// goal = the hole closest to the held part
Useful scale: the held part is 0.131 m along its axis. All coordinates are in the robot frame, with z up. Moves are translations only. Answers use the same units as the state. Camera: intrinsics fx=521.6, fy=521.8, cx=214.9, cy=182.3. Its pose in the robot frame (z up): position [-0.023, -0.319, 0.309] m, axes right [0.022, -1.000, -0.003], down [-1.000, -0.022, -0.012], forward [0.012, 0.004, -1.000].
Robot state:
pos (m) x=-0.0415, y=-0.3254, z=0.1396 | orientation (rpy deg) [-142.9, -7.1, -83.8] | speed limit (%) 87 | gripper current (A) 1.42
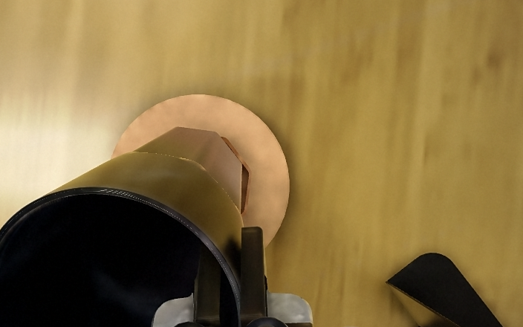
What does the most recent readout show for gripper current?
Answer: 1.42 A

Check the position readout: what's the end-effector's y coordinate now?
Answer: -0.3254 m

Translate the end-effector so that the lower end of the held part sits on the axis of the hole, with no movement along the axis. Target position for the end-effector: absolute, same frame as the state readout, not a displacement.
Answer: x=-0.0469, y=-0.3281, z=0.1396

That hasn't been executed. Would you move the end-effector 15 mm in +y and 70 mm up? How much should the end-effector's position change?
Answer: x=0.0000, y=0.0150, z=0.0700
